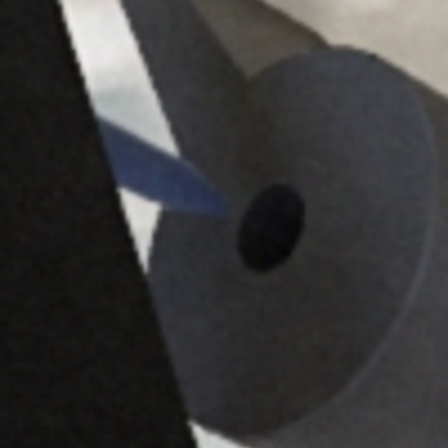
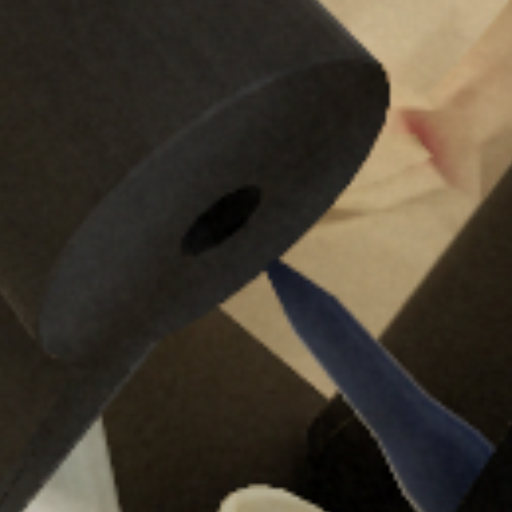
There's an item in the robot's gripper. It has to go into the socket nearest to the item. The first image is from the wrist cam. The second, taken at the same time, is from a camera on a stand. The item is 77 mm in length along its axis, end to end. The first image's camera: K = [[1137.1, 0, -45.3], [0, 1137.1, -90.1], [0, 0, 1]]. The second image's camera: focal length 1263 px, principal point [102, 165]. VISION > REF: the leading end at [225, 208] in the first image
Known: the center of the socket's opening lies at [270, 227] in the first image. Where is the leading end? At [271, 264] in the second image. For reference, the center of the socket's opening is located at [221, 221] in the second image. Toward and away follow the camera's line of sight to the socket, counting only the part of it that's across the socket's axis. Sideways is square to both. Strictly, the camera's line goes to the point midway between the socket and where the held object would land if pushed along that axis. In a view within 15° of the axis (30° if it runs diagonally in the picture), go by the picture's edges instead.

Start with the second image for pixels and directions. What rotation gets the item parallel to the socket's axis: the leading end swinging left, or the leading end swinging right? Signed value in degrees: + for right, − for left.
0
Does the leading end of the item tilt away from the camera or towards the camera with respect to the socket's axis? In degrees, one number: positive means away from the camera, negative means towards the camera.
-2
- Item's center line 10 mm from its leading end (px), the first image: [158, 176]
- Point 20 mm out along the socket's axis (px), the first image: [141, 160]
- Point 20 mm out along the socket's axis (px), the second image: [334, 357]
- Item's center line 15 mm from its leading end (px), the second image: [362, 370]
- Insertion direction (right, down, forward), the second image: [-0.56, -0.70, 0.44]
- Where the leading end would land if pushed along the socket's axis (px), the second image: [227, 211]
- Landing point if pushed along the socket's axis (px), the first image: [275, 234]
